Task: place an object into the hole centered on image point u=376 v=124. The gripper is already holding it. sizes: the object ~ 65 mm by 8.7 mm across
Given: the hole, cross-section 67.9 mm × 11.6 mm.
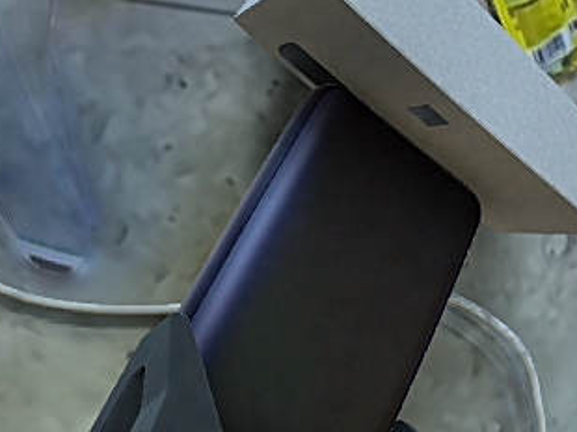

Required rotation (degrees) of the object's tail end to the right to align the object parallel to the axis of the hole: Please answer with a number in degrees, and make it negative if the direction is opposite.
-1
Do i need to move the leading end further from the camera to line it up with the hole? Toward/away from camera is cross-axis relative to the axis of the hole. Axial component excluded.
no
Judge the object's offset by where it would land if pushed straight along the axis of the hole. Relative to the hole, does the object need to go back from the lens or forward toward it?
Forward toward the lens, 2.3 mm.
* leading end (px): (409, 144)
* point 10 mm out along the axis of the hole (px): (360, 154)
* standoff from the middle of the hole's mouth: 0.1 mm
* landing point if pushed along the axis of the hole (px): (409, 144)
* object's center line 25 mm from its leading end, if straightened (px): (369, 223)
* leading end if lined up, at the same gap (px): (376, 124)
